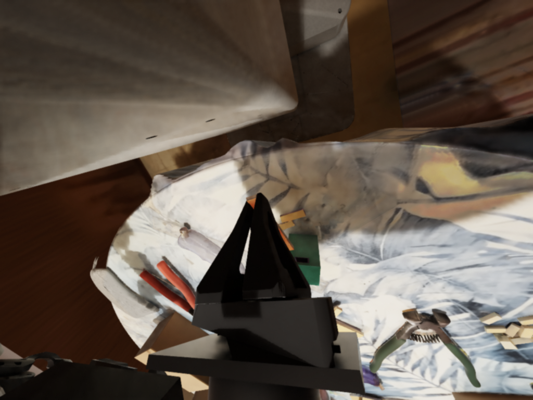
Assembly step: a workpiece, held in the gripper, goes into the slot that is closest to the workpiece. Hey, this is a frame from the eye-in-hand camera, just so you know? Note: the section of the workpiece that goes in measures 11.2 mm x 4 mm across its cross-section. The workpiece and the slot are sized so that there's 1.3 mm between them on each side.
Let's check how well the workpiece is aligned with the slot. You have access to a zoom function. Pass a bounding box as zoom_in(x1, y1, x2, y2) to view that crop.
zoom_in(240, 210, 340, 310)
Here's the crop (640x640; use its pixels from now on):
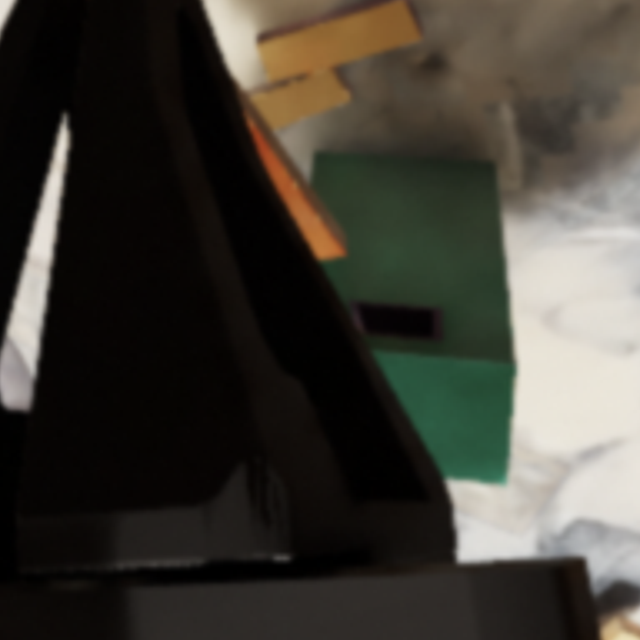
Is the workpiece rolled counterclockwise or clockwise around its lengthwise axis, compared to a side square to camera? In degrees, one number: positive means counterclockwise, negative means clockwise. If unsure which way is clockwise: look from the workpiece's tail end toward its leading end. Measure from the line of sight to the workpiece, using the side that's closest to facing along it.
-33
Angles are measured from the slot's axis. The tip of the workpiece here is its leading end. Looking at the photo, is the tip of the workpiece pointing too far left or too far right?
It's pointing too far right.
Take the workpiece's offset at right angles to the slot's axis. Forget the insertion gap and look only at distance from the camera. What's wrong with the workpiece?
Too far from the camera.
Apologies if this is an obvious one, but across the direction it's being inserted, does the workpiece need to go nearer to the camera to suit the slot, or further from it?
nearer
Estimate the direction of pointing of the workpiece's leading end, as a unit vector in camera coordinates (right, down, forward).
[0.41, 0.61, 0.68]
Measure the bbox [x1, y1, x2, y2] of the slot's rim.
[356, 303, 433, 337]
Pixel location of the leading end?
[316, 250]
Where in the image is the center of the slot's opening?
[394, 320]
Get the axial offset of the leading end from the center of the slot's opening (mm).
14.2
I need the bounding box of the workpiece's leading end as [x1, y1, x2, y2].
[287, 235, 346, 263]
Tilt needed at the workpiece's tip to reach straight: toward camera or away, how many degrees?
Toward, 24°
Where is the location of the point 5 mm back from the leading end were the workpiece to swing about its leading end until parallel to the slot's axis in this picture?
[315, 228]
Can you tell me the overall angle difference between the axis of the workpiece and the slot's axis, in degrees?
29
